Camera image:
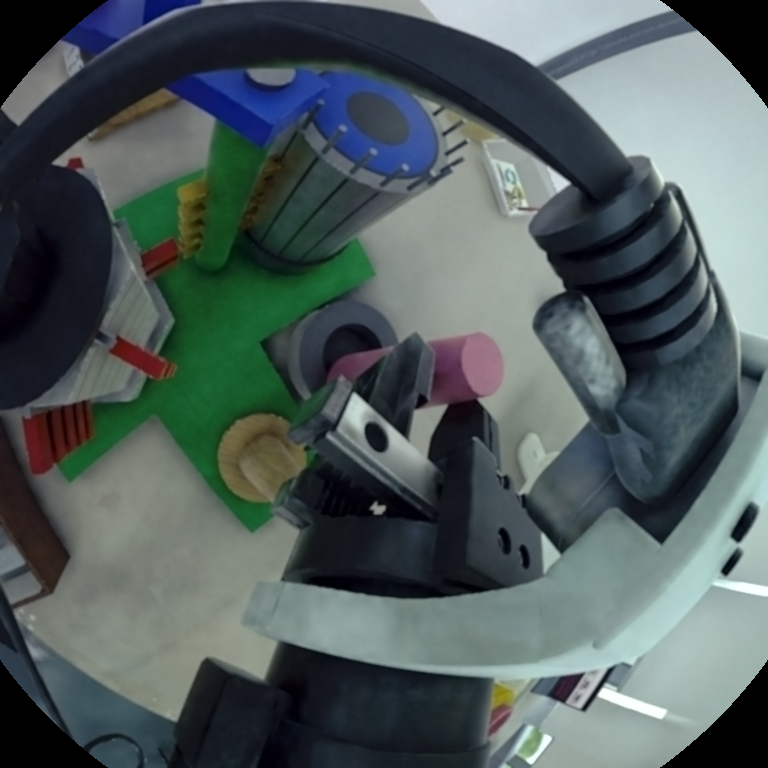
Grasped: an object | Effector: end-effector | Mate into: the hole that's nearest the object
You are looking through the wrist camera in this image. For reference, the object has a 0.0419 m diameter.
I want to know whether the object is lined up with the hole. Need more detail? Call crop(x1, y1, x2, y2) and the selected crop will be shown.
crop(240, 290, 500, 550)
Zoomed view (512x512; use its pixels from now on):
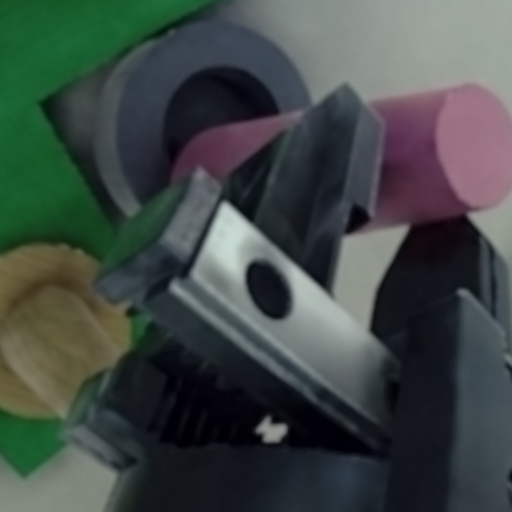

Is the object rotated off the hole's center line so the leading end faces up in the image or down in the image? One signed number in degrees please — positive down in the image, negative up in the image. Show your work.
Leading end at (231, 191)
50 mm back along its center line: (319, 175)
If it were straight, that would be at (324, 200)
The difference has a component of 25.1 px up in the image
At about 3.95 px/mm, that's 25.1 / 3.95 = 6.4 mm
Its tail end leans asin(6.4 / 50) = 7° that way, so its leading end points down in the image
Answer: 7

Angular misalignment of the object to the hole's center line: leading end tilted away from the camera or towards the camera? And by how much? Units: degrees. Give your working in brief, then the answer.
Leading end at (231, 191)
50 mm back along its center line: (319, 175)
If it were straight, that would be at (324, 200)
The difference has a component of 3.8 px towards the camera
At about 3.18 px/mm, that's 3.8 / 3.18 = 1.2 mm
Its tail end leans asin(1.2 / 50) = 1° that way, so its leading end points away from the camera
Answer: 1° away

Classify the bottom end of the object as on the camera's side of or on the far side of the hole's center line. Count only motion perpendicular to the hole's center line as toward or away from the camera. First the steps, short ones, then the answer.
Leading end at (231, 191), hole at (225, 132)
Gap along the axis ≈ 7.2 mm
Pushed straight in, it lands at (220, 190)
Its miss has a component of 4.4 px towards the camera
Scale that way ≈ 2.69 px/mm
Offset = 4.4 / 2.69 = 1.6 mm
Answer: camera's side

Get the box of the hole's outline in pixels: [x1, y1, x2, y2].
[162, 65, 282, 200]

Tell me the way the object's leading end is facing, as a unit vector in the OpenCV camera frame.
[-0.52, 0.09, 0.85]

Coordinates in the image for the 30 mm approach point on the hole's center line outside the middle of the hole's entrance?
(273, 129)
